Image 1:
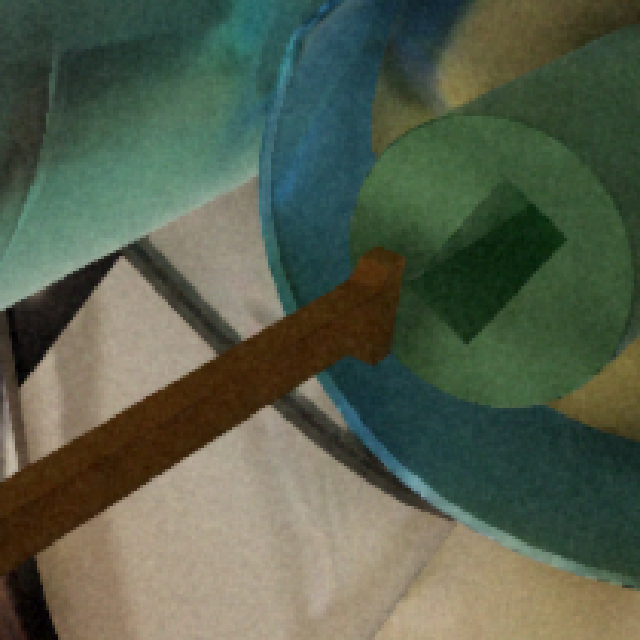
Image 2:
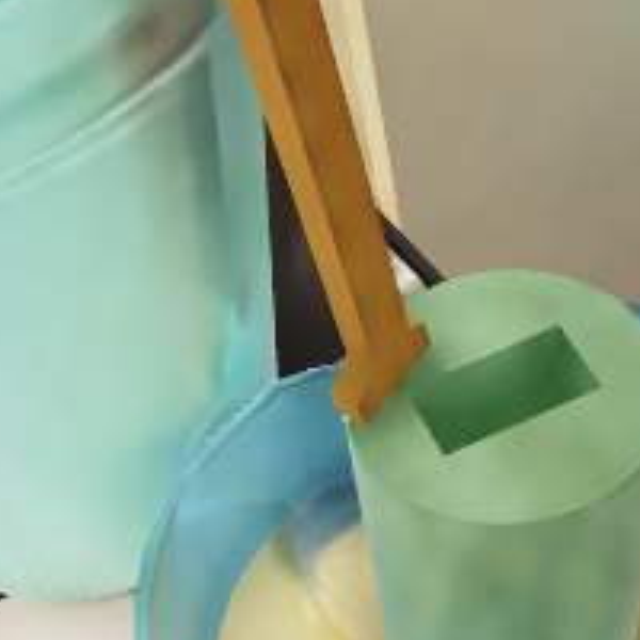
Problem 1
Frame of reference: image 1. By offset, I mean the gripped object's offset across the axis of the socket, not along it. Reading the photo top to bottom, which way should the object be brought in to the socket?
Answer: Toward the top

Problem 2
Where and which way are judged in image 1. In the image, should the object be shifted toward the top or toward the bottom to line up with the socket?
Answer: Toward the top

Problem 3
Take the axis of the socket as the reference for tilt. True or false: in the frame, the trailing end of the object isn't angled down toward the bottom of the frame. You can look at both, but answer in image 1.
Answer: False

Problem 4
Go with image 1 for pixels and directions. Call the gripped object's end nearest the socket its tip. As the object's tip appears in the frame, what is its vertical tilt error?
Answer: Tip tilted up

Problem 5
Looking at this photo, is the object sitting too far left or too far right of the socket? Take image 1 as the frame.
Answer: It's sitting too far left.

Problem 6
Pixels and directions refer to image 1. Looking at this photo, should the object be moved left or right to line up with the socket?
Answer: It should be moved right.

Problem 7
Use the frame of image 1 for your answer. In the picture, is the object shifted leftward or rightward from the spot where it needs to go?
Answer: It's shifted leftward.

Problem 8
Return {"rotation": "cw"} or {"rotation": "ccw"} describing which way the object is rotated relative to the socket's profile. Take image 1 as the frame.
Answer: {"rotation": "ccw"}

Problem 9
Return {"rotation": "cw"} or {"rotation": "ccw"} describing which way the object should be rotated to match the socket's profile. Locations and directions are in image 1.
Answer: {"rotation": "cw"}

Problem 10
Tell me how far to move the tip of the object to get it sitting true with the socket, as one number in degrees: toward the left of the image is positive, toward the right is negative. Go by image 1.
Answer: 4.8°
